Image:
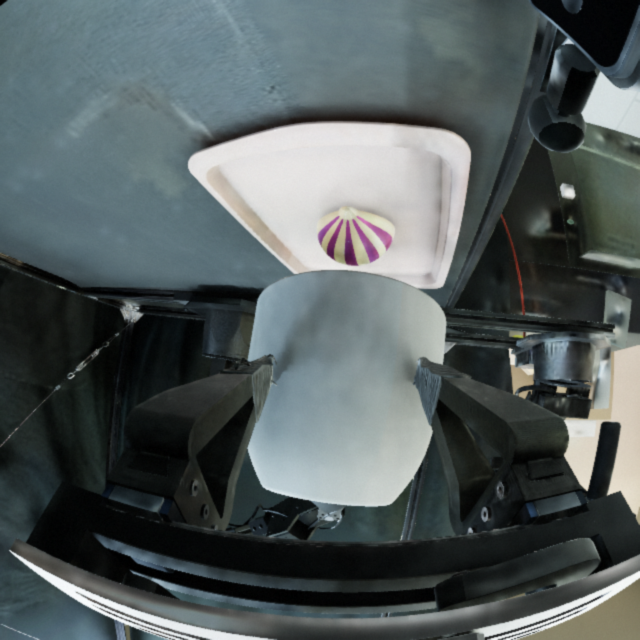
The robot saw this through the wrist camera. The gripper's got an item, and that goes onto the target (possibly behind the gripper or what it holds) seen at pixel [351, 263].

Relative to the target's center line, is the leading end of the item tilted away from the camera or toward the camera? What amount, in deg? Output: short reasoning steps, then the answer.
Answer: If it were straight, the item would be seen about 79° from end-on
It's seen about 64° from end-on
Its tail end leans 79 - 64 = 15° toward the camera, so its leading end points away from the camera
Final answer: 15° away

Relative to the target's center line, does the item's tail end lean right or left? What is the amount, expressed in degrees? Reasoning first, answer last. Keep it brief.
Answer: Leading end at (350, 322)
50 mm back along its center line: (341, 395)
If it were straight, that would be at (341, 397)
The difference has a component of 0.0 px right
At about 1.6 px/mm, that's 0.0 / 1.6 = 0.0 mm
Its tail end leans asin(0.0 / 50) = 0° that way
Final answer: 0°
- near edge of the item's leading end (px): (357, 268)
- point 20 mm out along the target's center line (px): (348, 290)
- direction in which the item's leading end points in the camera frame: [0.14, -0.89, 0.43]
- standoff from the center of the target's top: 41.4 mm
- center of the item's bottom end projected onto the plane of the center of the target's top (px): (357, 263)
